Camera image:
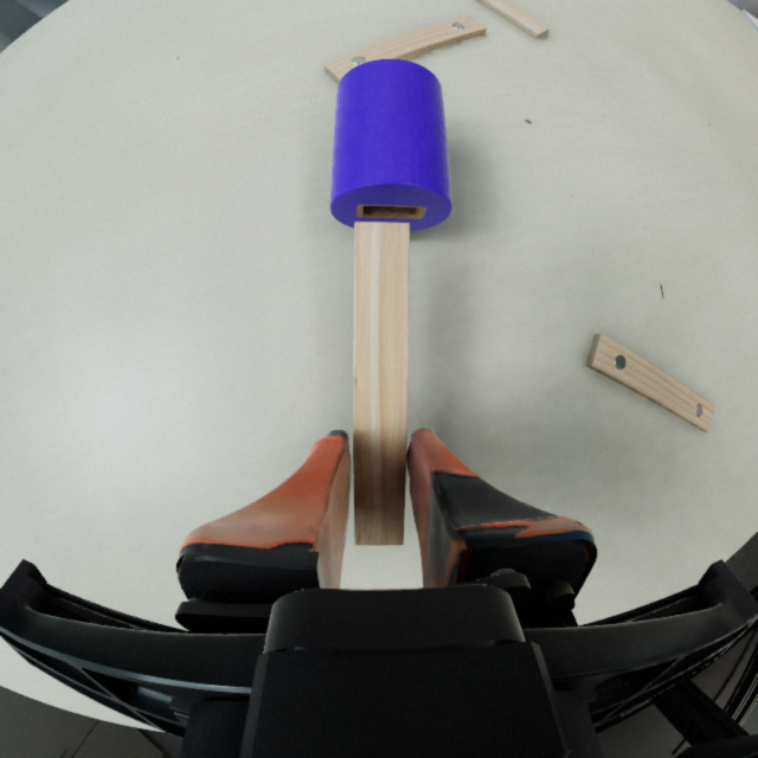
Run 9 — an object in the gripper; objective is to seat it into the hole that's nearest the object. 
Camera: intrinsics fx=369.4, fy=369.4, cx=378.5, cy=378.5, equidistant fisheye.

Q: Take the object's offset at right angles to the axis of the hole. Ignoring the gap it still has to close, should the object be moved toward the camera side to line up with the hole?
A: No
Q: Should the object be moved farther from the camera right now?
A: Yes
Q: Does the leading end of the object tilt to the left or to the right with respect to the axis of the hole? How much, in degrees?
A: right, 1°
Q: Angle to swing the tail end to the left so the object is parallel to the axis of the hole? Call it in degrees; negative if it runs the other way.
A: -1
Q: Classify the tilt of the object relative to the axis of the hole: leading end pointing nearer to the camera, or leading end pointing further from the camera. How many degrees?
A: nearer, 6°
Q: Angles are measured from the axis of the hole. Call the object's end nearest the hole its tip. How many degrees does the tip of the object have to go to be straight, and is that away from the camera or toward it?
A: 6°, away from the camera
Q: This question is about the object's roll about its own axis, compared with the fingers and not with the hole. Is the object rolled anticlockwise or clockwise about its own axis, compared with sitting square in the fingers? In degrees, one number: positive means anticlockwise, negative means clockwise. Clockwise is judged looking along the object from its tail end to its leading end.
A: 2
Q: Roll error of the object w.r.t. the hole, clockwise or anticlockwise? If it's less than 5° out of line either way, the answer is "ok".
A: ok
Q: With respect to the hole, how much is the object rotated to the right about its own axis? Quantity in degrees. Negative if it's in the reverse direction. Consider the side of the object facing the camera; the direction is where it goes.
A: -3
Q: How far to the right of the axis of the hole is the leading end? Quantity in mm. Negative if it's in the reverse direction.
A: -3
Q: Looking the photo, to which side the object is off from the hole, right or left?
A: Left
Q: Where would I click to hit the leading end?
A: (382, 224)
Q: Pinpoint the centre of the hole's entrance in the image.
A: (391, 211)
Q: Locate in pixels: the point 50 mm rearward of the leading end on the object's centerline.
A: (380, 381)
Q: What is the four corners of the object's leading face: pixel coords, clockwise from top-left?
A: (354, 221), (409, 221), (408, 227), (355, 226)
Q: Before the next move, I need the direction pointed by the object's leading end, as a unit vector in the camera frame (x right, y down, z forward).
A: [0.01, -0.99, -0.12]
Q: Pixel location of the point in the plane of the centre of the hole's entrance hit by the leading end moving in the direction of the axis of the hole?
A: (382, 199)
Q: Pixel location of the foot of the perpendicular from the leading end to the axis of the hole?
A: (391, 235)
